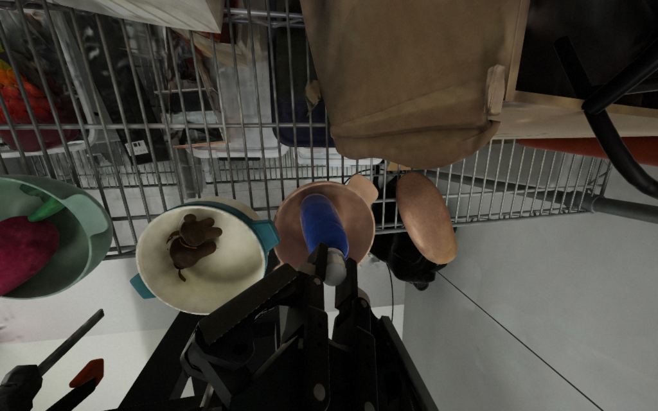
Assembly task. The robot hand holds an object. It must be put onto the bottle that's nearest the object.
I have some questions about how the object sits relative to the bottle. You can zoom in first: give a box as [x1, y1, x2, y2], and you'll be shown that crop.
[280, 230, 380, 330]
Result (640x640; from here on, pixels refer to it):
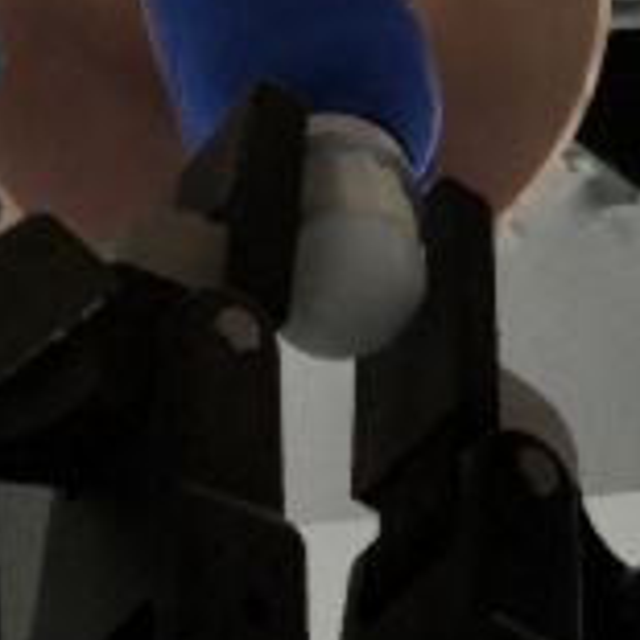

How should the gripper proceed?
Tilt the object's tail end 2.2° to the right and 6.2° away from the viewer, pivoting on its leading end. Move the object 4 mm to the right. Then slide it straight on.
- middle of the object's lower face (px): x=323, y=199
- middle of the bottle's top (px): x=344, y=174
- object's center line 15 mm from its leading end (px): x=337, y=250
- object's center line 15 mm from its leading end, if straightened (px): x=346, y=259
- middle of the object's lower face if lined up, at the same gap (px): x=351, y=190
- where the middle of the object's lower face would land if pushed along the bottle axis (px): x=317, y=183
